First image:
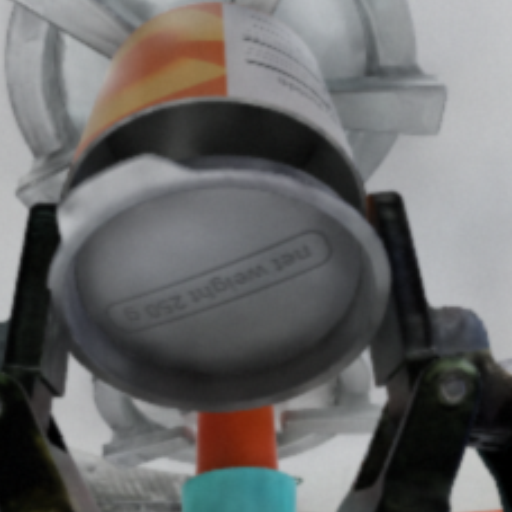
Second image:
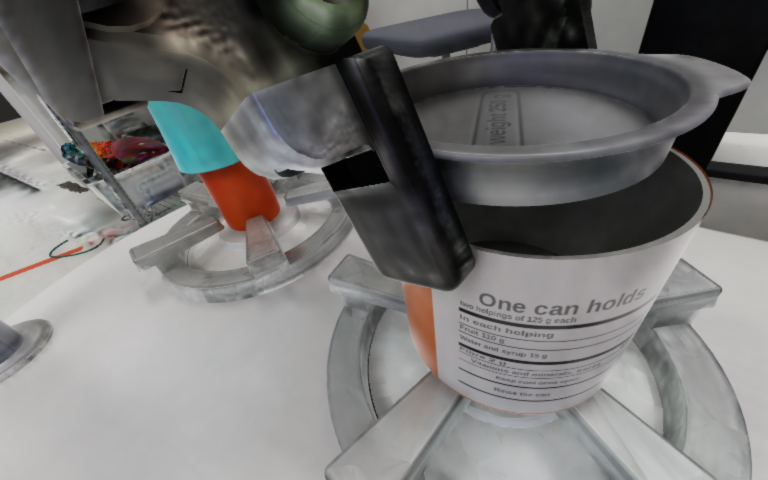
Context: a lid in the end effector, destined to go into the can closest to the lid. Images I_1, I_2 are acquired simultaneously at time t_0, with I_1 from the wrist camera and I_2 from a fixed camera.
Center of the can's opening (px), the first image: x=213, y=232
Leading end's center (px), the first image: x=218, y=282
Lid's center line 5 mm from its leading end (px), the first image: x=219, y=299
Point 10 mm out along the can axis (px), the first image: x=213, y=265
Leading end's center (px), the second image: x=498, y=129
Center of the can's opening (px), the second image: x=523, y=167
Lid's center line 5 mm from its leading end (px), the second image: x=500, y=107
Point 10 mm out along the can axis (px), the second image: x=529, y=124
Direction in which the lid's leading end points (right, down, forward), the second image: [0.13, 0.76, 0.64]
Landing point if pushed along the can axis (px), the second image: x=495, y=164
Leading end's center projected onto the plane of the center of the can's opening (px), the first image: x=218, y=254

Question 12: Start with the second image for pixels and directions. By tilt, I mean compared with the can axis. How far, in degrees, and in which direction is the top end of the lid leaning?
2° to the right

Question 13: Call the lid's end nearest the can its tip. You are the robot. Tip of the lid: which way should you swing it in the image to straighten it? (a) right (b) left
a

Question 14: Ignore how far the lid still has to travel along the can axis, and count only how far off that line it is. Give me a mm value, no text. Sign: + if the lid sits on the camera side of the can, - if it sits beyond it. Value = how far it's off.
-1.4

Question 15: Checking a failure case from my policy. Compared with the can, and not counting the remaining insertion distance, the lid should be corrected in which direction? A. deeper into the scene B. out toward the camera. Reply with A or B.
B

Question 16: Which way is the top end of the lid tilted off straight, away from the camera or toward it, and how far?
Toward the camera, 2 degrees

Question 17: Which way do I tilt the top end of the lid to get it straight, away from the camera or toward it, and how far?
Away from the camera, 2 degrees

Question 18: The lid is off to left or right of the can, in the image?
Left

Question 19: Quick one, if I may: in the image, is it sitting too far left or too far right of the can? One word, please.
left

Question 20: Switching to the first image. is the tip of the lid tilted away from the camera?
yes

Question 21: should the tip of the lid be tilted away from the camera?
no
